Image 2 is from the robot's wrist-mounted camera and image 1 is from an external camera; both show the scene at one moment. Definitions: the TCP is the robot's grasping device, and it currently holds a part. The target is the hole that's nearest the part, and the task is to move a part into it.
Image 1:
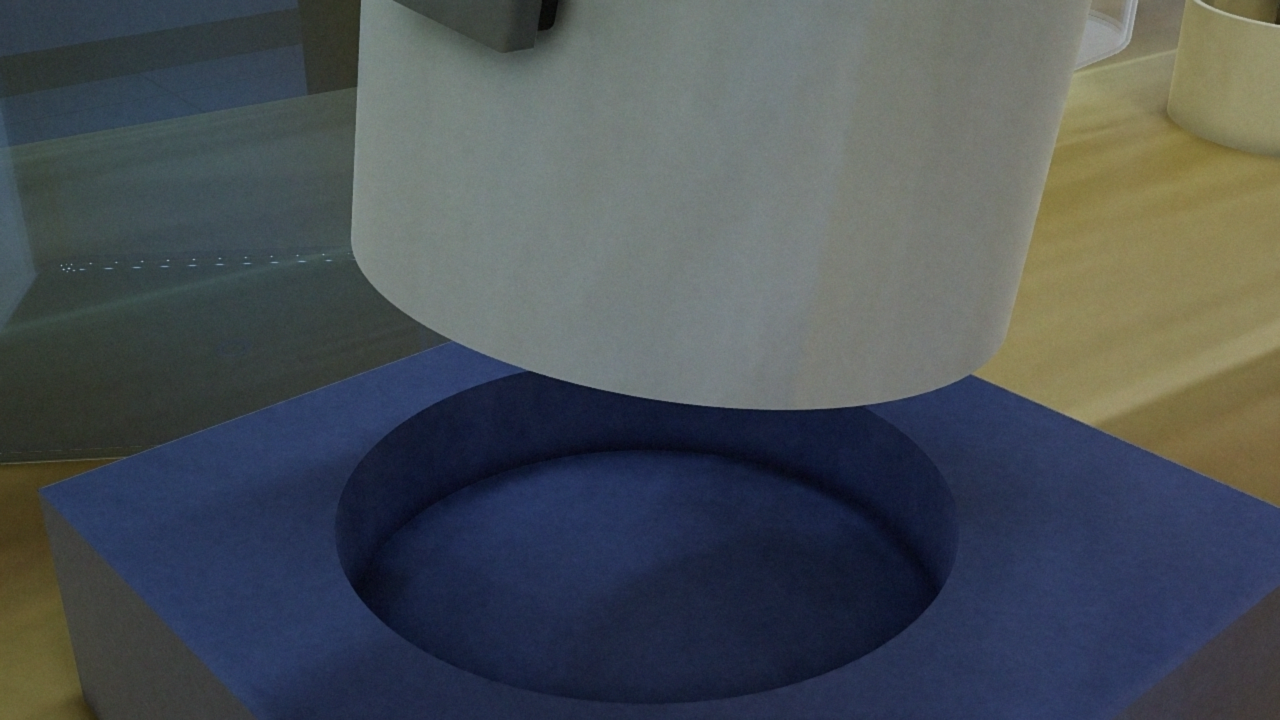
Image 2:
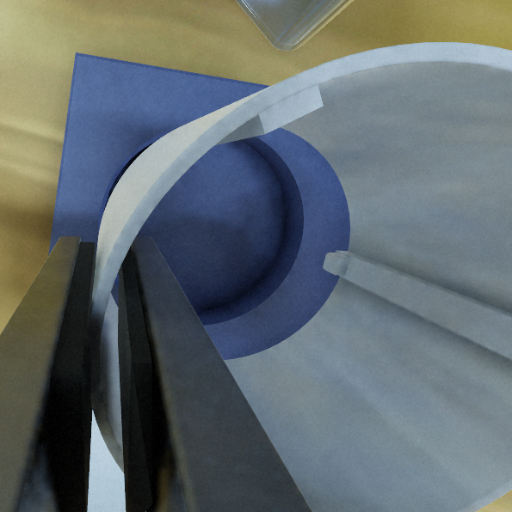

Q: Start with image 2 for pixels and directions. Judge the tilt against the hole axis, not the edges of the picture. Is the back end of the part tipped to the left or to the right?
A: right

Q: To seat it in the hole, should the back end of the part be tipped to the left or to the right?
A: left

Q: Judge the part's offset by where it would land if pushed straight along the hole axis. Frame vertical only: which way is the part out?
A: Toward the bottom

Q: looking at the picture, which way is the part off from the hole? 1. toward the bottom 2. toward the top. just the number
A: 1

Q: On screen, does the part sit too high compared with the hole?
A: No

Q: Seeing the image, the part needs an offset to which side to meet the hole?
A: The left

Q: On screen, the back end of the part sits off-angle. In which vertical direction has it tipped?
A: Down
